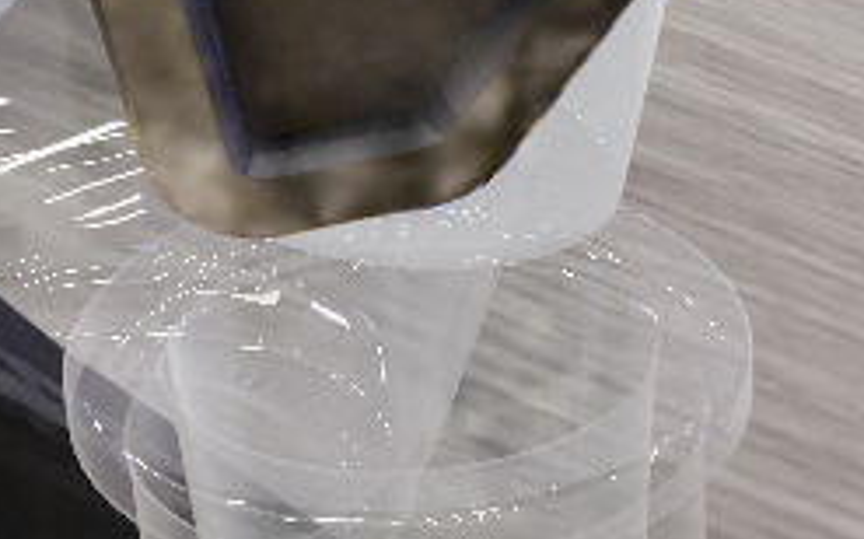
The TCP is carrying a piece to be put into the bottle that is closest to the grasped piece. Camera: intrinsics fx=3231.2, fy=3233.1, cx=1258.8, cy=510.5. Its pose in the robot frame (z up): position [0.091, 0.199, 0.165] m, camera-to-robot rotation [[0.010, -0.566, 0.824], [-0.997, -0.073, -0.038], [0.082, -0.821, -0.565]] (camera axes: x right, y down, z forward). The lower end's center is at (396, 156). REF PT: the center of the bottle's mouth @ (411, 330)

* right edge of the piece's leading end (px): (624, 175)
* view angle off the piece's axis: 62 deg
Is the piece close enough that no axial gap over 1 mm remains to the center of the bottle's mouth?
no
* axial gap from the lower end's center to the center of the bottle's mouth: 9.8 mm
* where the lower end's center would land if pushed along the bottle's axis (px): (410, 332)
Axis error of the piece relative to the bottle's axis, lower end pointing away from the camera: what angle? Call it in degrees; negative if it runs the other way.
-1
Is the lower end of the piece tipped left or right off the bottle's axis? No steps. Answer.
left
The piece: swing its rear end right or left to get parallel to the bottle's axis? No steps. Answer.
left
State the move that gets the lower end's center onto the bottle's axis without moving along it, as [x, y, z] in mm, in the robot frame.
[0.2, 0.0, 0.0]
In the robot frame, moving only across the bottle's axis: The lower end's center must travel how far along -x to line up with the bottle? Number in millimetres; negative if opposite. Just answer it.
-0.2
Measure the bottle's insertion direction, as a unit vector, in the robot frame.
[0.00, 0.00, -1.00]
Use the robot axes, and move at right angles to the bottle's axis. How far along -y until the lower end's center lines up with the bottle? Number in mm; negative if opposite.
0.0
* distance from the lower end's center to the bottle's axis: 0.2 mm
